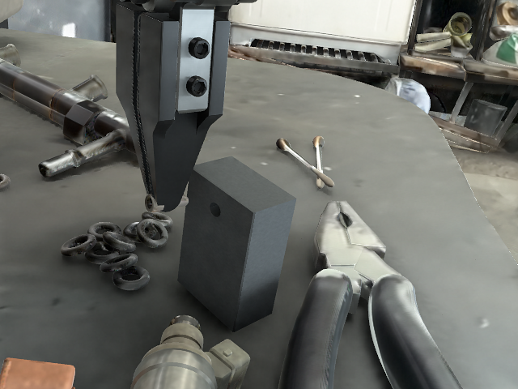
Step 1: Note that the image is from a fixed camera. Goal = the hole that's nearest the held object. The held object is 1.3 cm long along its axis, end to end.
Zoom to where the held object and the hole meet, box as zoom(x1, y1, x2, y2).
zoom(100, 100, 250, 250)
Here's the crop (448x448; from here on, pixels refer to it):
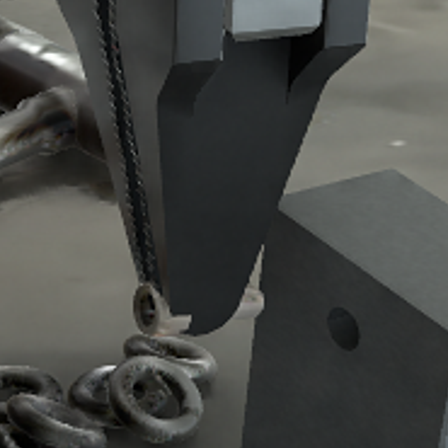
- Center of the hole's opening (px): (343,328)
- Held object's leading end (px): (257,300)
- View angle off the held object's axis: 58 degrees
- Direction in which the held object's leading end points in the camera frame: [0.77, -0.05, 0.63]
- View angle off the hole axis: 55 degrees
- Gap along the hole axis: 15 mm
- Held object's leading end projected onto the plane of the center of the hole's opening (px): (363,269)

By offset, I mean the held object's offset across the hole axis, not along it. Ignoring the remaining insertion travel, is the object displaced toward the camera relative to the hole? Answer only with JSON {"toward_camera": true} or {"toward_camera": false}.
{"toward_camera": true}

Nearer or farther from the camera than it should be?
nearer

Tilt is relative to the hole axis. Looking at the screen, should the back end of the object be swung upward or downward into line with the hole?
downward

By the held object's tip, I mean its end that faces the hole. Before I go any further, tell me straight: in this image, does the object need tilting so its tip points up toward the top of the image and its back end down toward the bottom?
Yes
